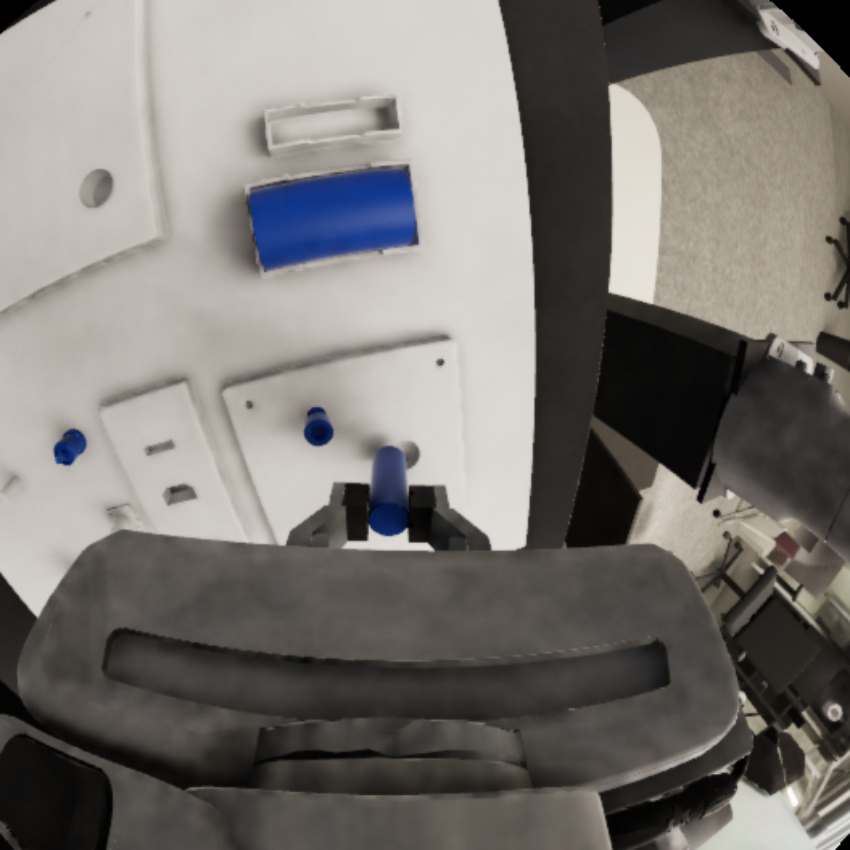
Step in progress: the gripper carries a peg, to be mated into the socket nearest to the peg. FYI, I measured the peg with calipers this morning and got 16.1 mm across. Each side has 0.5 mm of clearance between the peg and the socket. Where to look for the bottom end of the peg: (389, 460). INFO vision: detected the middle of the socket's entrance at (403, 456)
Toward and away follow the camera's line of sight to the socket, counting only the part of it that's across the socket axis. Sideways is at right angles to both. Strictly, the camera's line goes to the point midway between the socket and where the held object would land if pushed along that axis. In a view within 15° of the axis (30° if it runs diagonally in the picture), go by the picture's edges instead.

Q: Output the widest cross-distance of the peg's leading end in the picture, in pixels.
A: 33 px
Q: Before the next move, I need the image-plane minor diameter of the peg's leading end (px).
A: 29 px
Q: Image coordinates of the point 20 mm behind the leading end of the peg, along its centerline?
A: (388, 481)
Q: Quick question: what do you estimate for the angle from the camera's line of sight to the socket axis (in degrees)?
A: 32°
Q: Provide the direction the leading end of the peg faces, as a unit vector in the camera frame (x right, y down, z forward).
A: [-0.03, -0.46, 0.89]
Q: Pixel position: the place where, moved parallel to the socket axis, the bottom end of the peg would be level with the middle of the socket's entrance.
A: (386, 453)
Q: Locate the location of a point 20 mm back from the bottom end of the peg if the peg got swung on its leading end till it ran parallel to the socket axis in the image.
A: (398, 482)
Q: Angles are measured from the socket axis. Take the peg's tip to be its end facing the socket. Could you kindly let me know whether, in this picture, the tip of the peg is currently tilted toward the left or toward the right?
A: The tip is tilted toward the right.
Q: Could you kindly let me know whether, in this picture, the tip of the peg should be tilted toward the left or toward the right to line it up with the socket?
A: The tip should be tilted toward the left.
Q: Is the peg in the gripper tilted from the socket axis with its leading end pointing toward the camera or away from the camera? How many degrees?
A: away, 7°
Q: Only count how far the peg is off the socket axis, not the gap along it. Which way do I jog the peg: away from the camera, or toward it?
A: away
